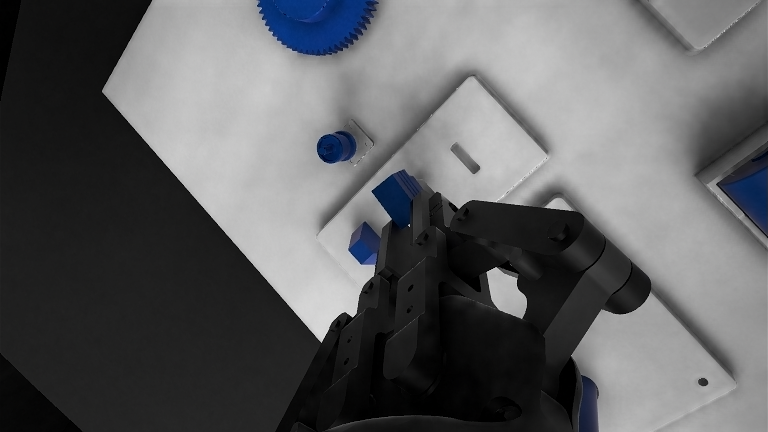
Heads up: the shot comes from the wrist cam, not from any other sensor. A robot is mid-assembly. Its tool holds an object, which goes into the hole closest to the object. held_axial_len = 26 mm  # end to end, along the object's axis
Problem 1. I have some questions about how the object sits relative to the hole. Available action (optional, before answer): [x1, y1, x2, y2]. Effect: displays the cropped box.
[380, 120, 480, 220]
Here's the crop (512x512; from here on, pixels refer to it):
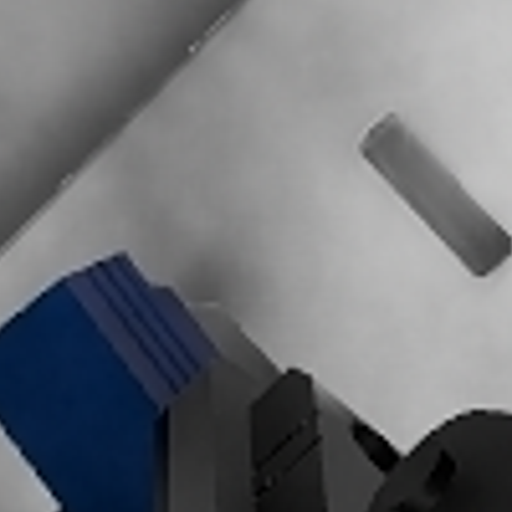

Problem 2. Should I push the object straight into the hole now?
No. Move the object 0.0018 m right and 0.0032 m toward the bottom of the picture. Then push it straight in.
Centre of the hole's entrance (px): (222,384)
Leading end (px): (178,367)
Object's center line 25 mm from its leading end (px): (86,421)
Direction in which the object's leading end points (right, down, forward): [0.36, -0.22, 0.91]
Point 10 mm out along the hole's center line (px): (191,406)
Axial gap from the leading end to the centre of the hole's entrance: 0.0083 m
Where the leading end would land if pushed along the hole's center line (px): (204,350)
